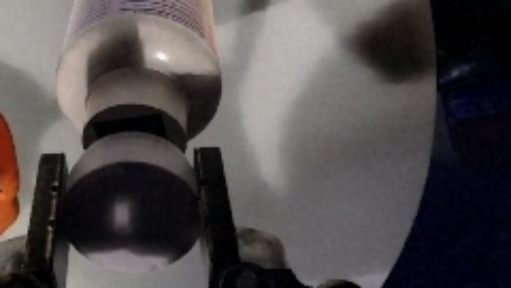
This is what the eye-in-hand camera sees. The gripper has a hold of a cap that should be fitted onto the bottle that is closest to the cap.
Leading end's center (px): (133, 182)
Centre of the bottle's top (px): (134, 143)
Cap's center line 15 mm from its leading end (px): (132, 216)
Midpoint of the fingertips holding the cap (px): (131, 169)
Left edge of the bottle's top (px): (81, 139)
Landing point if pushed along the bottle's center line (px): (134, 162)
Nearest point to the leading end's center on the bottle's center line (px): (132, 162)
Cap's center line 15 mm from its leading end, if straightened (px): (130, 224)

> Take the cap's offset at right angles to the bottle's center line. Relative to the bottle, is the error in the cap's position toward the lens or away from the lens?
Away from the lens

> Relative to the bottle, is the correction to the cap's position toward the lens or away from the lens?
Toward the lens

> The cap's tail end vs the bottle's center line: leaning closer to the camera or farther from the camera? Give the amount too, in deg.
Closer, 11 deg

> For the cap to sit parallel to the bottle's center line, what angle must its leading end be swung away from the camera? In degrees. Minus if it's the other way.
-11
